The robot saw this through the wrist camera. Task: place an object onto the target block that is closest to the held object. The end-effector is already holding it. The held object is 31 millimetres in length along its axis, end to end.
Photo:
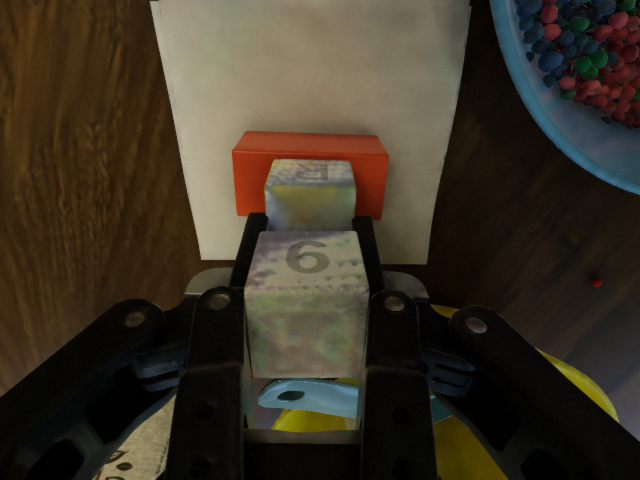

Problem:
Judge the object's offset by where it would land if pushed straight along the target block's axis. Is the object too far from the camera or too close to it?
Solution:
Too far from the camera, by 9.4 mm.

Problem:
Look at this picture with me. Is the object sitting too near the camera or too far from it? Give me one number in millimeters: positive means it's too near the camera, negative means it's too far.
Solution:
-9.4 mm

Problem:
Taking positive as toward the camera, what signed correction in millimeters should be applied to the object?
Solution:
+9.4 mm
